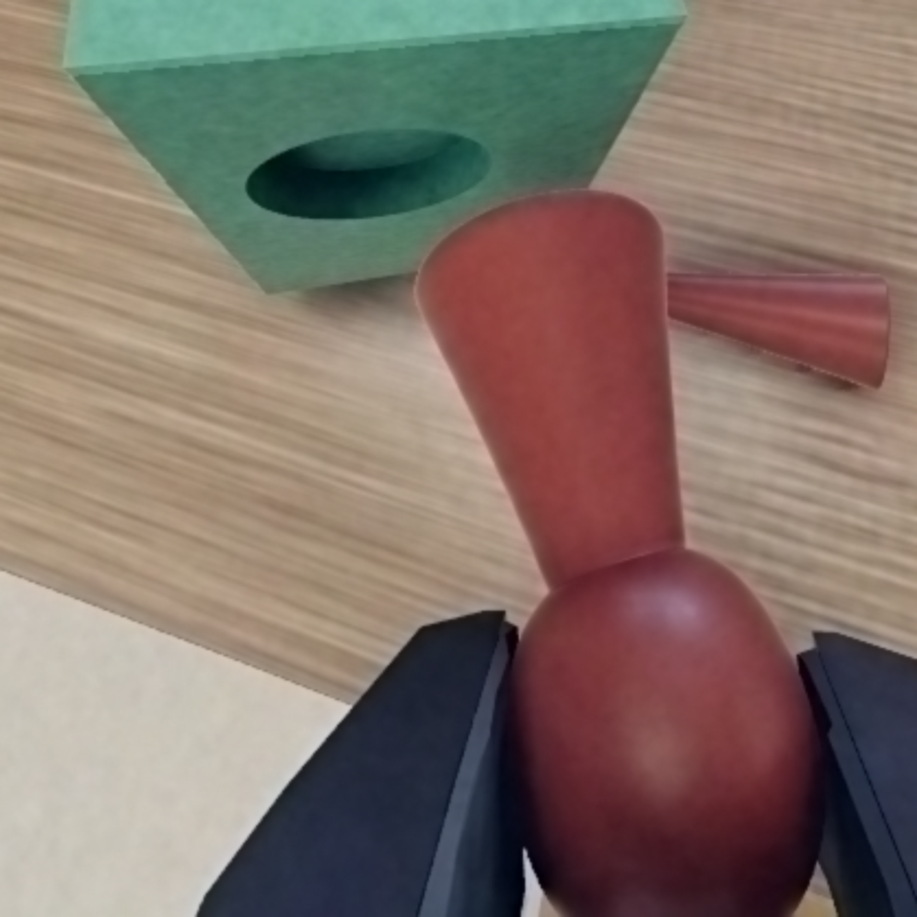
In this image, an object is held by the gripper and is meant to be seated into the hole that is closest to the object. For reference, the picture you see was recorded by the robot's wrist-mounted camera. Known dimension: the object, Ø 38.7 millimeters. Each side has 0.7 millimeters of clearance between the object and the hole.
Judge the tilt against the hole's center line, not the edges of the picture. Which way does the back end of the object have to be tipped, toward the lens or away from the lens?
Away from the lens
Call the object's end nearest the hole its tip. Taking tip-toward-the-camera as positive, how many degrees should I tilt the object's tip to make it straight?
16 degrees
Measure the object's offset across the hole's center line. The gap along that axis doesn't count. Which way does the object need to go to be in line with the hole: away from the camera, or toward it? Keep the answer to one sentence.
It needs to go away from the camera.
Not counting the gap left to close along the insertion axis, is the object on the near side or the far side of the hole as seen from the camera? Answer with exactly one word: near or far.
near
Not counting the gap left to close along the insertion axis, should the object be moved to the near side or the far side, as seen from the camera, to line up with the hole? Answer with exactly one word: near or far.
far
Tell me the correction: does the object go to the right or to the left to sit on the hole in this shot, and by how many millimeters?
To the left, 24.4 millimeters
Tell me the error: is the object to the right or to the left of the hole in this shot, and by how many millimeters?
To the right, 24.4 millimeters
